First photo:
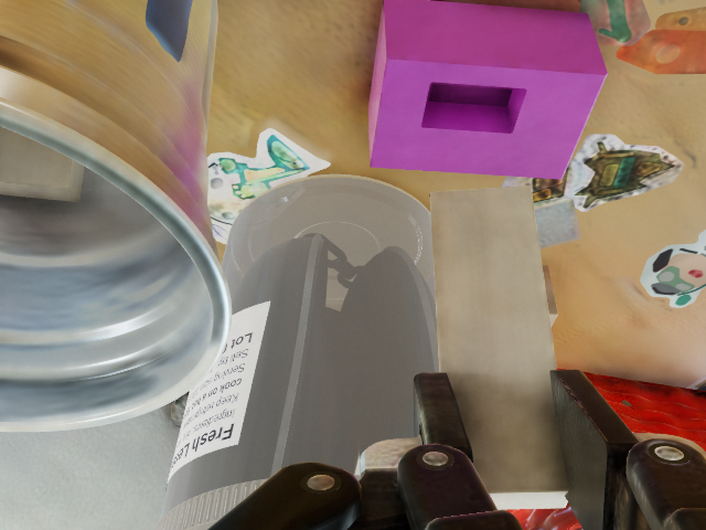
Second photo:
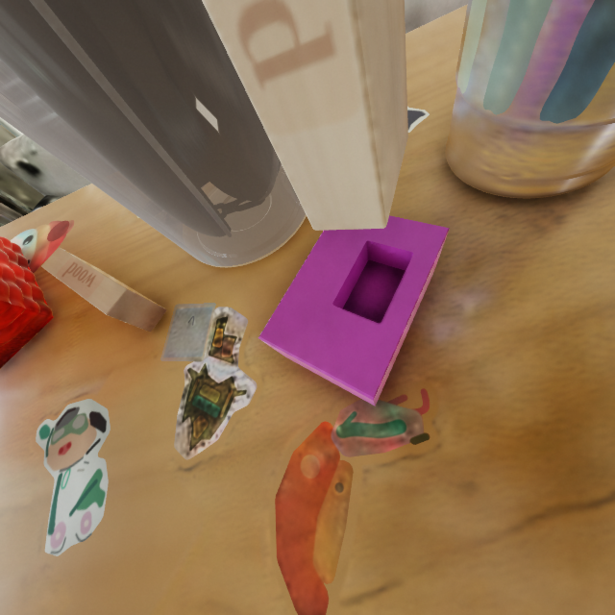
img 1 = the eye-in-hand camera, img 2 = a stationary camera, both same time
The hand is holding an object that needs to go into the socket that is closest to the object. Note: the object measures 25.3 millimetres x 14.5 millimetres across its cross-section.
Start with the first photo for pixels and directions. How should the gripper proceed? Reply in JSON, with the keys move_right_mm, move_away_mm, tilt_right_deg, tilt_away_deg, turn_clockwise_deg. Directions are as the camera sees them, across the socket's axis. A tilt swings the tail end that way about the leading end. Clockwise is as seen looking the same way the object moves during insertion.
{"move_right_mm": 2.0, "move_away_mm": -1.5, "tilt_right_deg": 2, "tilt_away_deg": -7, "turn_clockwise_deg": 12}
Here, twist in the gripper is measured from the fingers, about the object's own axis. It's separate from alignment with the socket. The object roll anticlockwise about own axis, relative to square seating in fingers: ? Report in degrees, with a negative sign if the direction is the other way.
7
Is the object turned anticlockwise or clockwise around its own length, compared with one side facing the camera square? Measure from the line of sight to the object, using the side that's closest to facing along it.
Clockwise
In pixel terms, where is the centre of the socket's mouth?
(472, 108)
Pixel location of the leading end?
(479, 204)
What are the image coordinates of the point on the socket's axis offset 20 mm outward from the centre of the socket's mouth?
(480, 157)
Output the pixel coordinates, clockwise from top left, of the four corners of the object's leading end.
(429, 190), (531, 184), (527, 217), (431, 223)
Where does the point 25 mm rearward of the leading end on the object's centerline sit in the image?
(487, 288)
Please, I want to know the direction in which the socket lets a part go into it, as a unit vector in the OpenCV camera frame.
[0.00, -0.78, 0.62]
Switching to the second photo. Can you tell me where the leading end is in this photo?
(362, 183)
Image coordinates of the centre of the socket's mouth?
(373, 278)
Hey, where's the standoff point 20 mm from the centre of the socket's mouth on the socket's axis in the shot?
(371, 239)
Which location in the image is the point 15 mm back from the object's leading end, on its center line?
(344, 102)
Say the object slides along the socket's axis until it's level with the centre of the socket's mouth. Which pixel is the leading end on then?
(368, 273)
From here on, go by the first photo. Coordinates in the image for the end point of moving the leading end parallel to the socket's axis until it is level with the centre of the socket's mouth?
(466, 114)
